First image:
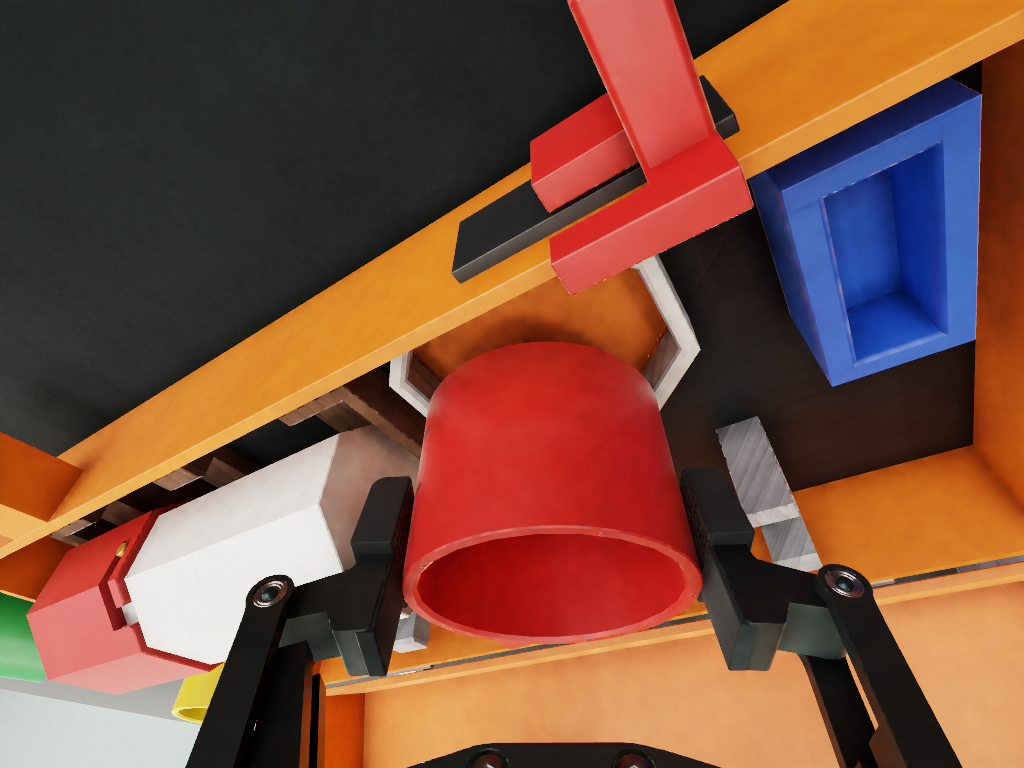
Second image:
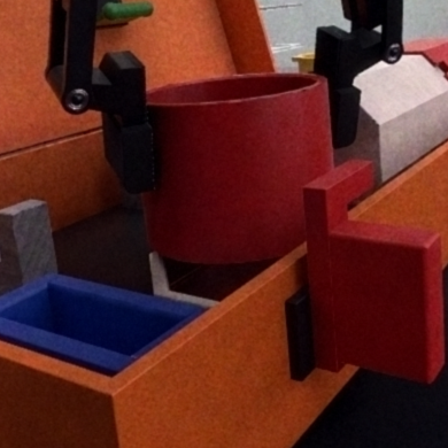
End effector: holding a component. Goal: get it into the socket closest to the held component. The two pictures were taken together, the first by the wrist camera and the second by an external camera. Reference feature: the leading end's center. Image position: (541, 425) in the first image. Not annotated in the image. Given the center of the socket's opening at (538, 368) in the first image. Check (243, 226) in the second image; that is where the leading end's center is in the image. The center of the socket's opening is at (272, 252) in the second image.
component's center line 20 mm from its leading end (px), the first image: (545, 496)
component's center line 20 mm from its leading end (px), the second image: (236, 161)
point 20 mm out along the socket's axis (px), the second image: (266, 183)
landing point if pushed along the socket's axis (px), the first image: (541, 415)
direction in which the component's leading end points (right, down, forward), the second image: [0.09, 0.97, 0.21]
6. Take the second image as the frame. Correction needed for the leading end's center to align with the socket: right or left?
right
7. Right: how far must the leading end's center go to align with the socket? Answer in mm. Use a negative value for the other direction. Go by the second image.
7.5
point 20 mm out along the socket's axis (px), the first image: (540, 438)
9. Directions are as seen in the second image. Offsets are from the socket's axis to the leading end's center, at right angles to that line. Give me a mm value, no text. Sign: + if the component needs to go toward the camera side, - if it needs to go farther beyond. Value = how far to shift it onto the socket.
14.7
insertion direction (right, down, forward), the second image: [0.08, 0.97, 0.21]
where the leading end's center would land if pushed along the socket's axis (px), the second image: (244, 236)
